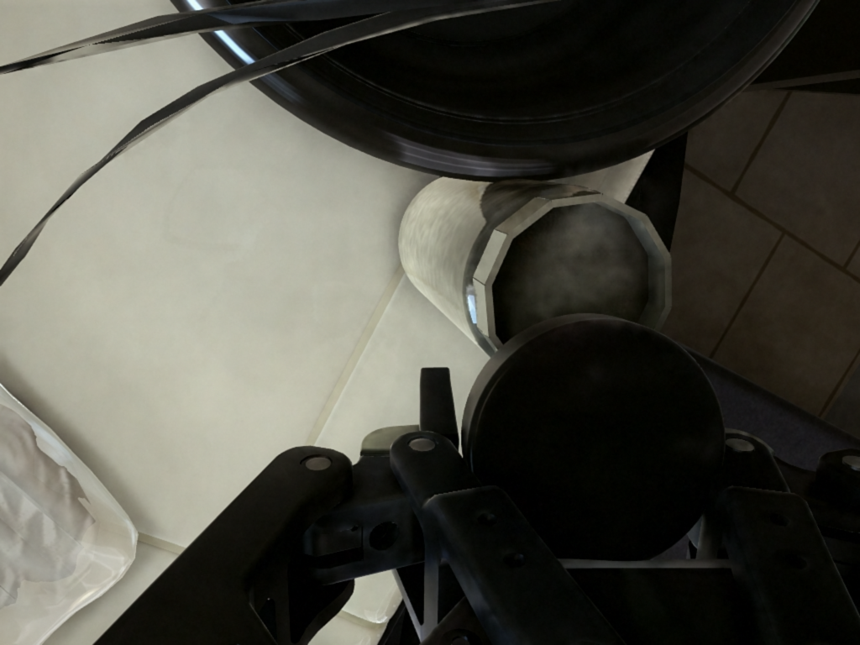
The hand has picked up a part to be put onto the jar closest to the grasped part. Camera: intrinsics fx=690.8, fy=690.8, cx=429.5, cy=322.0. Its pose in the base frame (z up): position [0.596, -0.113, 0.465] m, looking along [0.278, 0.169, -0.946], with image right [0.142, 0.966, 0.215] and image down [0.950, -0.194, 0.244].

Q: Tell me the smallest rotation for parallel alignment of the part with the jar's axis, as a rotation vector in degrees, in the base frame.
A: [-8, 9, 0]

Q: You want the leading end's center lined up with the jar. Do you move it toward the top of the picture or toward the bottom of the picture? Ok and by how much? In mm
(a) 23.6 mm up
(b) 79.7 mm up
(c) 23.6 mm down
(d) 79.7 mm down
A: a

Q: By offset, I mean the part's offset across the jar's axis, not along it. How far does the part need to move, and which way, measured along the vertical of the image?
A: 23.6 mm toward the top

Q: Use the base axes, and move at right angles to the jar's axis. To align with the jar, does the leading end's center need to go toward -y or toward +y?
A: +y

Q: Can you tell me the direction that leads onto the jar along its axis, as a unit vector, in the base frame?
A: [0.00, 0.00, -1.00]

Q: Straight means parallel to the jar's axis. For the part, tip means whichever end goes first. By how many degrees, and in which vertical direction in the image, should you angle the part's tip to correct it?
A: 7° up

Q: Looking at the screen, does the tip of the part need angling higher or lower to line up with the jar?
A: Higher

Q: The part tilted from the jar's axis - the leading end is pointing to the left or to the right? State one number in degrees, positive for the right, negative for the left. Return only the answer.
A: +9

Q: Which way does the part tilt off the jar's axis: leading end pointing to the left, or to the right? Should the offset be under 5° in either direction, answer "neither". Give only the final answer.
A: Right
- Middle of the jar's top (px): (581, 296)
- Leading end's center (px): (581, 433)
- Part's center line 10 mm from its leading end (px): (597, 449)
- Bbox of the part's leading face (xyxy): [460, 313, 699, 548]
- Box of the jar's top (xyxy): [484, 194, 672, 391]
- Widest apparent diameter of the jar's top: 204 px
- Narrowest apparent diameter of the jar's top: 180 px
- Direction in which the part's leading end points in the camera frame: [-0.06, -0.12, 0.99]
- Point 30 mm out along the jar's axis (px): (666, 338)
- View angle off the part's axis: 22°
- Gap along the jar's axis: 9.6 mm
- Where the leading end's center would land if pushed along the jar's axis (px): (560, 414)
